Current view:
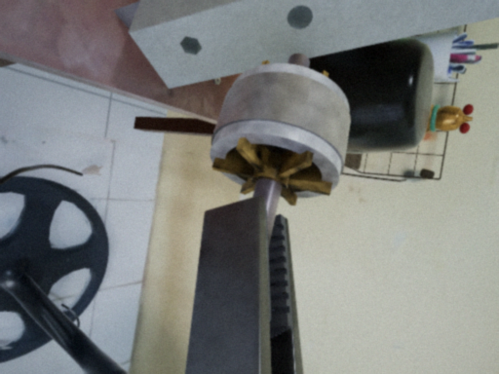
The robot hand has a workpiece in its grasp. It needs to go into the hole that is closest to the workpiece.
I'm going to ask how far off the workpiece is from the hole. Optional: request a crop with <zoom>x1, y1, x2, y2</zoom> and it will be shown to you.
<zoom>190, 0, 360, 170</zoom>
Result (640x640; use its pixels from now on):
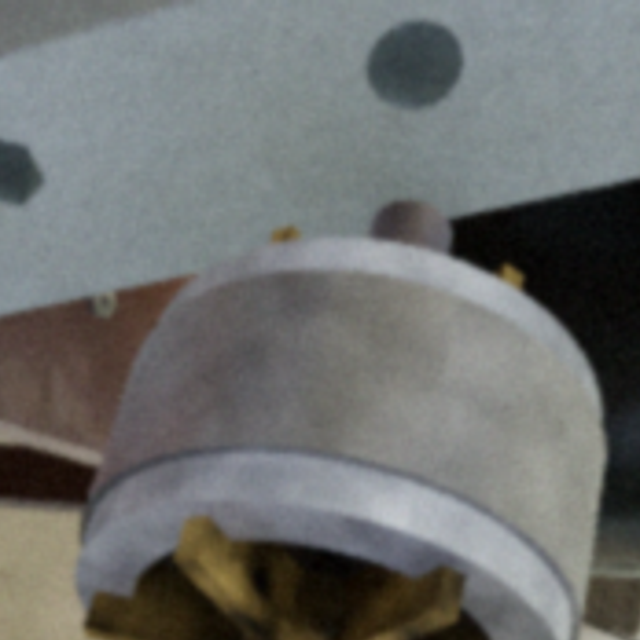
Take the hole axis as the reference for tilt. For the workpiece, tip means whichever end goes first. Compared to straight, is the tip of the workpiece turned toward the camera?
Yes
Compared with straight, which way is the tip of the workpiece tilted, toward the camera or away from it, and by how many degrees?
Toward the camera, 4°
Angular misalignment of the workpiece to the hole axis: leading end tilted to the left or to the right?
Right
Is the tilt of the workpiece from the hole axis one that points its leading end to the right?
Yes
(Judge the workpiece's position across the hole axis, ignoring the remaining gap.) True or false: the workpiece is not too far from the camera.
True
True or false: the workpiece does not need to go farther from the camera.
False
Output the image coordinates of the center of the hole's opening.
[414, 66]
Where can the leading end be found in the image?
[411, 232]
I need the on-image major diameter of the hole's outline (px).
99
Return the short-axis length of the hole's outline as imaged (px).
87
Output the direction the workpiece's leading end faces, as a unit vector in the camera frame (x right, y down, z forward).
[0.24, -0.89, 0.38]
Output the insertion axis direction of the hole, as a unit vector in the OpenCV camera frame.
[0.07, -0.88, 0.47]
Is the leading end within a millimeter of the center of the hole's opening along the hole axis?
No
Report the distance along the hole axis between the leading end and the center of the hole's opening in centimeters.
3.55 cm
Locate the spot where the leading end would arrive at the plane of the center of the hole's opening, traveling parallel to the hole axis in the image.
[409, 51]
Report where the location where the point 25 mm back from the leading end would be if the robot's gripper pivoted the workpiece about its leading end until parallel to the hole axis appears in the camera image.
[412, 386]
